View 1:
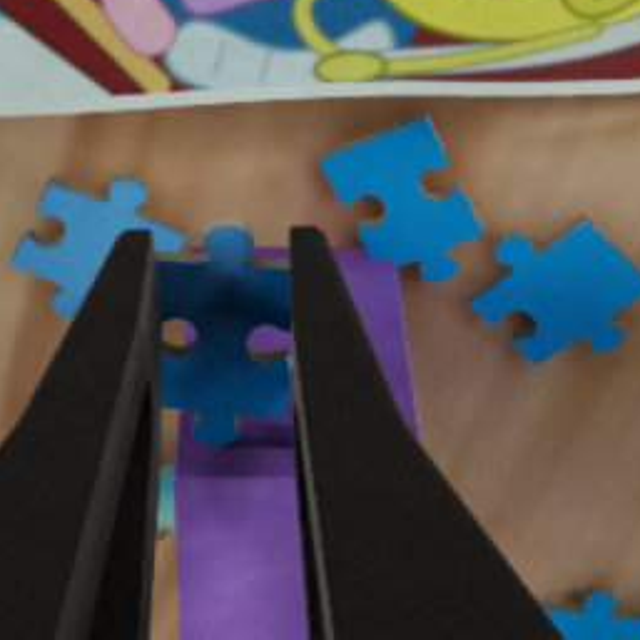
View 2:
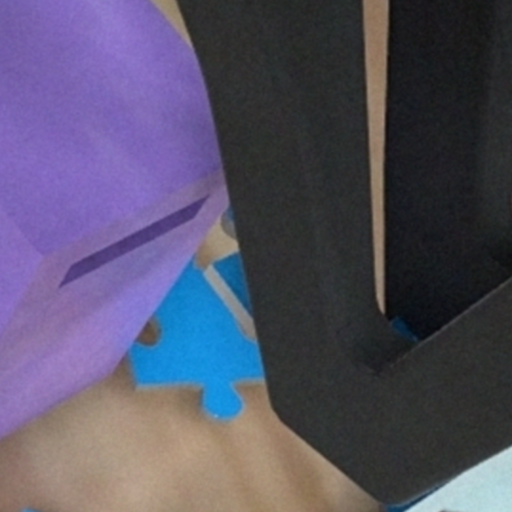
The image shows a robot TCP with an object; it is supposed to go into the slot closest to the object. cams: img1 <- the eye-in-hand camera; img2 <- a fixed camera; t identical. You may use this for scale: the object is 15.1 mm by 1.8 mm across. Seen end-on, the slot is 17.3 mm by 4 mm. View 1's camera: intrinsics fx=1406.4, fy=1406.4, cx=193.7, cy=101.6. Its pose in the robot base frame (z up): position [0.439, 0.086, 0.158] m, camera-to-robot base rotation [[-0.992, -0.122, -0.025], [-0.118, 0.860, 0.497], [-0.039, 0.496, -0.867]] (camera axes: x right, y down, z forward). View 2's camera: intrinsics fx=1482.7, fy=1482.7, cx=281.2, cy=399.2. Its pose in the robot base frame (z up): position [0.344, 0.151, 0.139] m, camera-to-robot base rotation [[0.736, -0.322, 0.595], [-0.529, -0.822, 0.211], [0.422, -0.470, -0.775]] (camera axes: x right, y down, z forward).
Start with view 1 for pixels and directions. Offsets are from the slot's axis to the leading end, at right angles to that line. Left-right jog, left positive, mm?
-9.6 mm

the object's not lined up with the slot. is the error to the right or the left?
to the left

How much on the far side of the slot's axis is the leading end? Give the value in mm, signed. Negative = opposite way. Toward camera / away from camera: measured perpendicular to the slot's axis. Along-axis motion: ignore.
-2.9

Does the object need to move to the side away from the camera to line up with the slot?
Yes

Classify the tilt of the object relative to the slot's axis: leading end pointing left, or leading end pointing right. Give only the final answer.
left

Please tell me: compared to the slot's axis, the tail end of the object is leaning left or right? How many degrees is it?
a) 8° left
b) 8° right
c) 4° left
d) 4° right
d
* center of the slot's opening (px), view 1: (299, 435)
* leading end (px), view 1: (215, 439)
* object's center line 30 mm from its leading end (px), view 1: (230, 221)
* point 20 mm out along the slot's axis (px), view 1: (302, 296)
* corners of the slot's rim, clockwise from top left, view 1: (224, 423), (374, 424), (376, 449), (223, 447)
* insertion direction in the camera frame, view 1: [0.02, 0.87, 0.50]
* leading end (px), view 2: (234, 200)
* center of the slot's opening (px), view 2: (136, 240)
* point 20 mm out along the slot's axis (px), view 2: (276, 412)
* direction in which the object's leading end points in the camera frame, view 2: [-0.59, -0.79, 0.17]
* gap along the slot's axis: 2.0 mm
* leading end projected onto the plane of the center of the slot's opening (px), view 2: (221, 184)
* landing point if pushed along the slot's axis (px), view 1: (215, 452)

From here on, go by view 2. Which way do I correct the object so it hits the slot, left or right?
left

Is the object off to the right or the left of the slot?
It's off to the right.

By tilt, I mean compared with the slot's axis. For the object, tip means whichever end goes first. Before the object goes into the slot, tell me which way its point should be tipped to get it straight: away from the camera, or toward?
Toward

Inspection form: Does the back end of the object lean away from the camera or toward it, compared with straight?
The back end leans 3° toward the camera.
